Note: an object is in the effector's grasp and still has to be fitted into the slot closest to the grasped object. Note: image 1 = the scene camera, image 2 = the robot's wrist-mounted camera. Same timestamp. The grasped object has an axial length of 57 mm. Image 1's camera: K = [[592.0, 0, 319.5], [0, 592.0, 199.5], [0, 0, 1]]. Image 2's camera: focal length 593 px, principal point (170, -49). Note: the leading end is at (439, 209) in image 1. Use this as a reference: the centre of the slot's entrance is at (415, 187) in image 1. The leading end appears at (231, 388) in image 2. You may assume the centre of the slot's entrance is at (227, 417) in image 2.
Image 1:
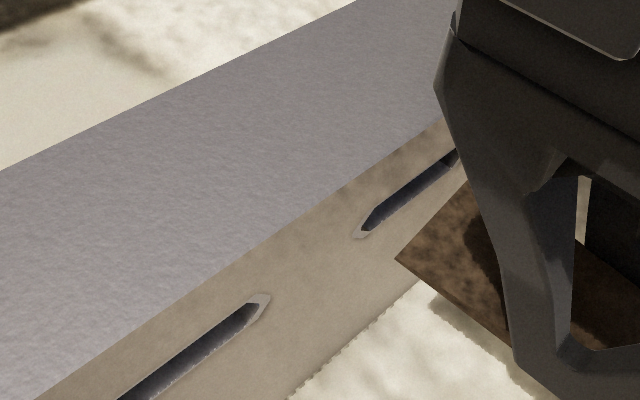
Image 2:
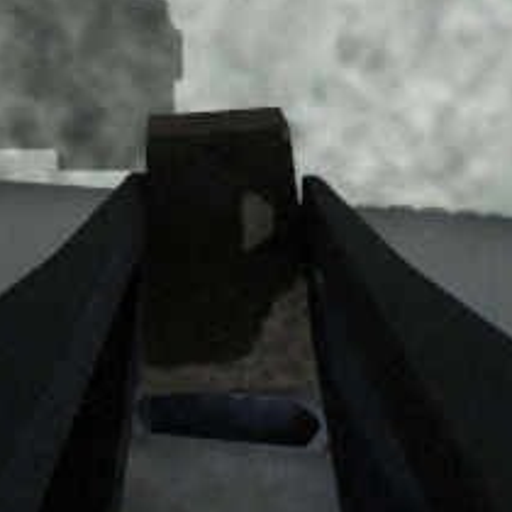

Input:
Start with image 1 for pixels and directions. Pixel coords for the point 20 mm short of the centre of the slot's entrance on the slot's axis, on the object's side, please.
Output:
(485, 239)

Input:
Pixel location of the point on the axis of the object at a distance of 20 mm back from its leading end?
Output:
(511, 266)

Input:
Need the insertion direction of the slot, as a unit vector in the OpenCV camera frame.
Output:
[-0.69, -0.57, 0.44]

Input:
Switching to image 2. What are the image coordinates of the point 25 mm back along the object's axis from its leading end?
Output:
(225, 276)

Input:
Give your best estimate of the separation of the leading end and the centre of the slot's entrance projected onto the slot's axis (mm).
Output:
7.6 mm

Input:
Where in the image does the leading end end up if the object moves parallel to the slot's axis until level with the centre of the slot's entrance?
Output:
(228, 413)

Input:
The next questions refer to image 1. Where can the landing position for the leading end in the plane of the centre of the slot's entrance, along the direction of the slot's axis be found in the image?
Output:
(413, 190)

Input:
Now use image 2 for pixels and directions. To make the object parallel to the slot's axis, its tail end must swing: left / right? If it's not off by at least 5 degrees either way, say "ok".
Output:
Right

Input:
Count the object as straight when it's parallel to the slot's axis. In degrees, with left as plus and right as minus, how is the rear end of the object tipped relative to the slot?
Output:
+6°

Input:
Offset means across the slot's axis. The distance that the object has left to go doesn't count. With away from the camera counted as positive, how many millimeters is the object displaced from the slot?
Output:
0.7 mm

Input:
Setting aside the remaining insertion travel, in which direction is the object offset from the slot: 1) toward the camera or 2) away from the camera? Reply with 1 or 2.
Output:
2

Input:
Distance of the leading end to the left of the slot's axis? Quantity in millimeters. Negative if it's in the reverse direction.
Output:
-0.3

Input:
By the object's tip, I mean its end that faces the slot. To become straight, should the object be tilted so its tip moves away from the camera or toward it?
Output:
It should be tilted so its tip moves away from the camera.

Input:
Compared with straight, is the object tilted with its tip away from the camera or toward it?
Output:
It's tilted with its tip toward the camera.

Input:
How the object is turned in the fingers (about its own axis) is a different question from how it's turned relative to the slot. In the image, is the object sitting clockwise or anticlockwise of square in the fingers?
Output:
anticlockwise
